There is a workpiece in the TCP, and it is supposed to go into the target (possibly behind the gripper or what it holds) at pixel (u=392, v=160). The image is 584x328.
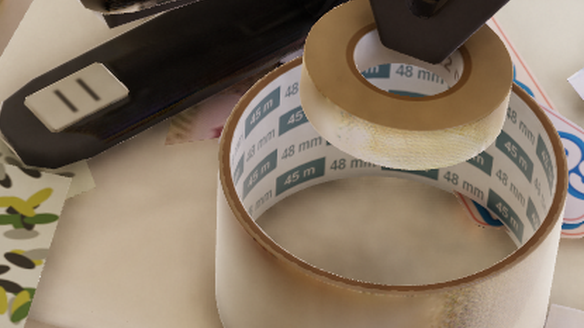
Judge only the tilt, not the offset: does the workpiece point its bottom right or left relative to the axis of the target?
left
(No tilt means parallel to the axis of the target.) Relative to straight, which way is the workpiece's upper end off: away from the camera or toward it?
Its upper end is off away from the camera.
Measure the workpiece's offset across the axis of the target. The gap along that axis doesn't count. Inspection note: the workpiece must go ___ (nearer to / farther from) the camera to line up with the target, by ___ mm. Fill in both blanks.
Nearer to, 2 mm
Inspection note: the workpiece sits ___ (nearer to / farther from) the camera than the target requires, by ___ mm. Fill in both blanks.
Farther from, 2 mm
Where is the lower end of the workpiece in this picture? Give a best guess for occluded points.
(402, 100)
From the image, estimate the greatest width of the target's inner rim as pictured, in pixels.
324 px
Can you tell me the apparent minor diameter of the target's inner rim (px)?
234 px
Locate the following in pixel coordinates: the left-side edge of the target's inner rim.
(231, 144)
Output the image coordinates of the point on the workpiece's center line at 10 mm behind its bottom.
(407, 66)
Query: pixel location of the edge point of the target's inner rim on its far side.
(404, 48)
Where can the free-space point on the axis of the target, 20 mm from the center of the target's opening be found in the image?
(398, 100)
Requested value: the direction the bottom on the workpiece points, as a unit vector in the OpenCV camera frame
[-0.05, 0.74, 0.67]
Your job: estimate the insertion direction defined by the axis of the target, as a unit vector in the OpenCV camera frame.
[0.01, 0.70, 0.71]
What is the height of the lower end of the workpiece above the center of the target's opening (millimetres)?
19 mm
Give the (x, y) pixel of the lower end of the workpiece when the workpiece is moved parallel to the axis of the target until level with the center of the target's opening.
(396, 156)
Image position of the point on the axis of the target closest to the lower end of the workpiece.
(398, 104)
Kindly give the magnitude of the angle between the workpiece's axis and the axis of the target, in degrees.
4.7 deg
